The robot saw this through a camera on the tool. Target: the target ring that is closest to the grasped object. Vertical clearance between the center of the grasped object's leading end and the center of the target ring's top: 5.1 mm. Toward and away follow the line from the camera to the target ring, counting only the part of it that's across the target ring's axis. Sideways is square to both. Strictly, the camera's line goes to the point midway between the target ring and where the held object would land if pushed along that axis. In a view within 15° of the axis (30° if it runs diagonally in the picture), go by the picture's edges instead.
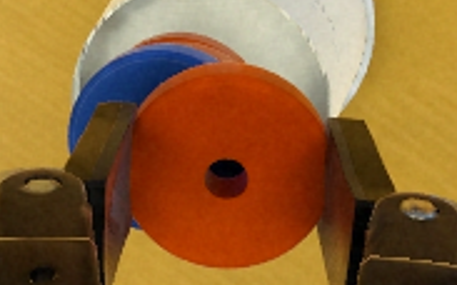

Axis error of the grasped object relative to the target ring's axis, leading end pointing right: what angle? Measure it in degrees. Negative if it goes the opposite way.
-7
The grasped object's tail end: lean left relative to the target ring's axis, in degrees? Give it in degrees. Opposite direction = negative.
-7
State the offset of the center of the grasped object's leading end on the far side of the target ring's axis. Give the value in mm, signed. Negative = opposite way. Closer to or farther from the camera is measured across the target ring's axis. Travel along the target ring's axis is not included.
-6
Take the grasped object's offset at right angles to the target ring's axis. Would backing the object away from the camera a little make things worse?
No
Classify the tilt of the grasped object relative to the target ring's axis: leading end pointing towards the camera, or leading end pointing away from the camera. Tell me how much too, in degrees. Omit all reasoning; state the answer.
2° towards
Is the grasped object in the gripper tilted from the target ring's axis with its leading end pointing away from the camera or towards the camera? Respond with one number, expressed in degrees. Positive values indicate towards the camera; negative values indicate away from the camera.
2
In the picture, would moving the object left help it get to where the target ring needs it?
Yes
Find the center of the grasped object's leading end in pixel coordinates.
(227, 156)
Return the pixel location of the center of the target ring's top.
(160, 147)
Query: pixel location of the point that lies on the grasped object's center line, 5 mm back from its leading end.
(226, 167)
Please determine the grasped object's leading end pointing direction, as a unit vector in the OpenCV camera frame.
[0.03, -0.36, 0.93]
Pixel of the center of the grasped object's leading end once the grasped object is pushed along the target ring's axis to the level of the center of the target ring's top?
(230, 148)
